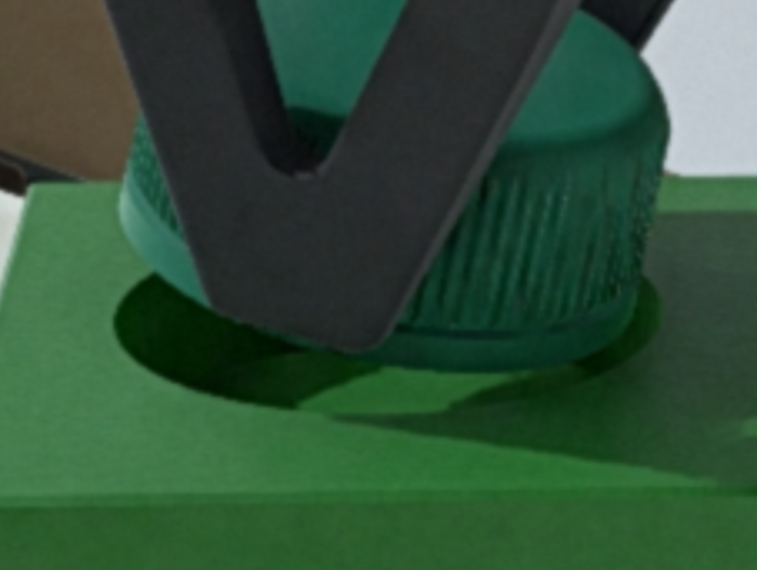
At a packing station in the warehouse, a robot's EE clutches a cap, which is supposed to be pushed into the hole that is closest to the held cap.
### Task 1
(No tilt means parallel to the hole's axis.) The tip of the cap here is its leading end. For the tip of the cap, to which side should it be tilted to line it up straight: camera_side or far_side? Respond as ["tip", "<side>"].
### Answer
["tip", "camera_side"]

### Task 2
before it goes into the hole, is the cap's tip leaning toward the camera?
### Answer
no

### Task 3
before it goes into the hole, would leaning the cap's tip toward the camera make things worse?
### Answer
no

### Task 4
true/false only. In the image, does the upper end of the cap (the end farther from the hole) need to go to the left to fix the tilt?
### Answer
true

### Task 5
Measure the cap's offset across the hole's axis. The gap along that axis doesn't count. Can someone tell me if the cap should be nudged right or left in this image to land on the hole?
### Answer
It should be nudged right.
